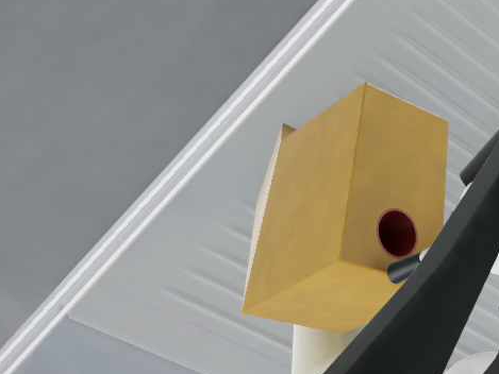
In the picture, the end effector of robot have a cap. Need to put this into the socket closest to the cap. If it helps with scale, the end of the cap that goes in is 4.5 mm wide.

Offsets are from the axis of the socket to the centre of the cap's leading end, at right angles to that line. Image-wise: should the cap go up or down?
Up
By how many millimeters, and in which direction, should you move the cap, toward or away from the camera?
6.3 mm away from the camera
